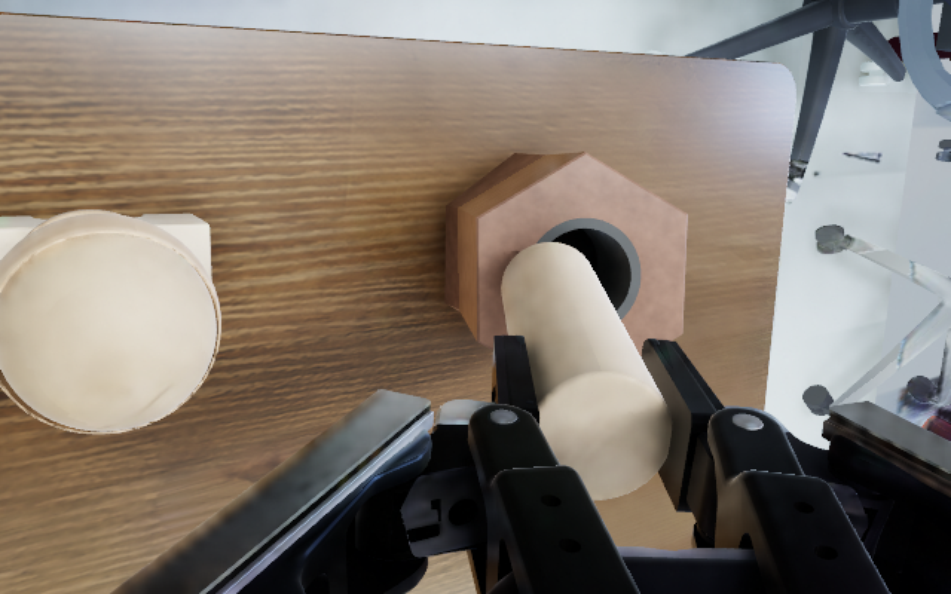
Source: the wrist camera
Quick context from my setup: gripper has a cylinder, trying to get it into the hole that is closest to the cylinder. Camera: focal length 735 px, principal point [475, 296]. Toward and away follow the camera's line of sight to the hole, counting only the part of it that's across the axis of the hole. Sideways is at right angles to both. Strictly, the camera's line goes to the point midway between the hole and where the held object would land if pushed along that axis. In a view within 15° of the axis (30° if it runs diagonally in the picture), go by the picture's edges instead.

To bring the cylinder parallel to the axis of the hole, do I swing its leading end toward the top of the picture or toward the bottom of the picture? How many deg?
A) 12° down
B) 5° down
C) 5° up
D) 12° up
A

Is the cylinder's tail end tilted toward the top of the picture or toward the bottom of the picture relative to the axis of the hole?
down

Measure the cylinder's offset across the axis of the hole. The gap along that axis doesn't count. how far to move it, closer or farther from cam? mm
farther, 9.7 mm

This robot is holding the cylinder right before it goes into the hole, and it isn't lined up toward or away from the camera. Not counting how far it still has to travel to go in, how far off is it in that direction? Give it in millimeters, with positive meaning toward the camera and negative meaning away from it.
+9.7 mm
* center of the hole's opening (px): [583, 277]
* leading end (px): [548, 286]
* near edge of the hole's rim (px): [542, 252]
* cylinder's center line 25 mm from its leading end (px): [558, 316]
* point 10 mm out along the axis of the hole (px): [592, 282]
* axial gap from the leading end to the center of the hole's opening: 4.3 mm
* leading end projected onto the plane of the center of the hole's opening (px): [545, 284]
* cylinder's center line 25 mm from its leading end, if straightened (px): [568, 300]
